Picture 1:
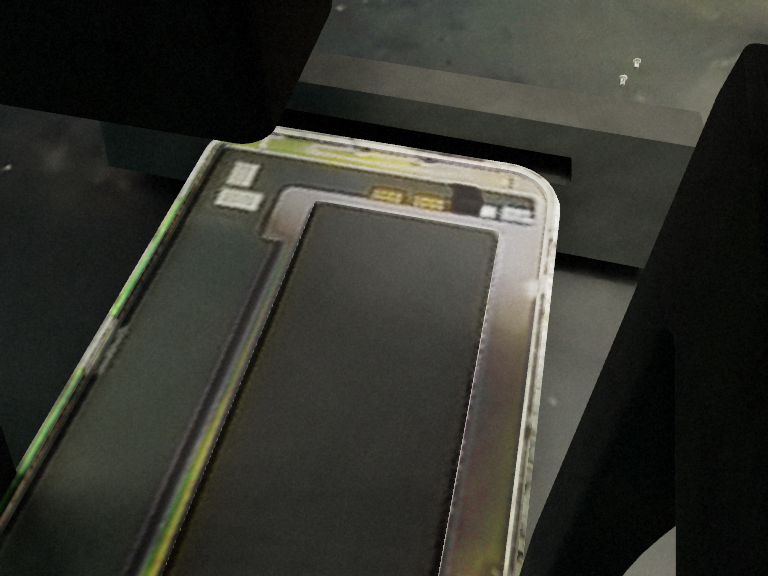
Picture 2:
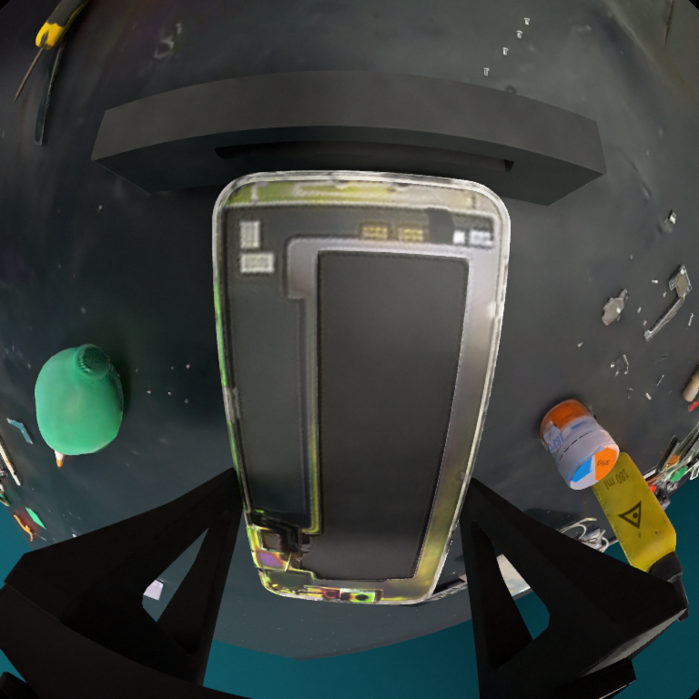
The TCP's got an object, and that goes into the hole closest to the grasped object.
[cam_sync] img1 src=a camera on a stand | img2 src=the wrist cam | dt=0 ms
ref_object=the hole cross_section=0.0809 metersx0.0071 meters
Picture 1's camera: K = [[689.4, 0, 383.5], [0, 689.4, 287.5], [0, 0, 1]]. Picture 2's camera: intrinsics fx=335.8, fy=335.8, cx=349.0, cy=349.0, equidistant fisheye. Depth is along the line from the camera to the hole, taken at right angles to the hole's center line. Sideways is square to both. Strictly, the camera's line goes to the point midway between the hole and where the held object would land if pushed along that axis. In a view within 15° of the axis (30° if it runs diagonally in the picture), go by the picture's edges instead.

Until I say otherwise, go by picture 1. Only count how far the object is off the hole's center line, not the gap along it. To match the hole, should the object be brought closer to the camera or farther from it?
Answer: Farther

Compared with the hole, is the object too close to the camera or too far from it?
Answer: Too close

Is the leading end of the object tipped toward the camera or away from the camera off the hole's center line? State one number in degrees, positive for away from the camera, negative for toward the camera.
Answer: -12.0

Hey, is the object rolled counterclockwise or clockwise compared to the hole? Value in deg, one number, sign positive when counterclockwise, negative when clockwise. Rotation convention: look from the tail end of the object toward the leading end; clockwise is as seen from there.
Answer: +0.8
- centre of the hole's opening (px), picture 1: (397, 141)
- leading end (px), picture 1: (391, 145)
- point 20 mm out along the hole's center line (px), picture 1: (376, 184)
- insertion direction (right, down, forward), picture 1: [0.23, -0.61, 0.76]
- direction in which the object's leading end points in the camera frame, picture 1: [0.24, -0.76, 0.60]
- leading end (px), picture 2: (365, 169)
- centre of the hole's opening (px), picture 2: (365, 148)
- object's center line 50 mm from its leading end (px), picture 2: (355, 366)
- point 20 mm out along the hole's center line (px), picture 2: (362, 219)
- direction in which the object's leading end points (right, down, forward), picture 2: [0.04, -0.95, -0.30]
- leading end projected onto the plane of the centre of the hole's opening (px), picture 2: (366, 142)
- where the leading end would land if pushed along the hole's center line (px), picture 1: (398, 130)

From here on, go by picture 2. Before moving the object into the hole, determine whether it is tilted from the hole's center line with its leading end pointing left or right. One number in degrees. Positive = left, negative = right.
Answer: -0.3
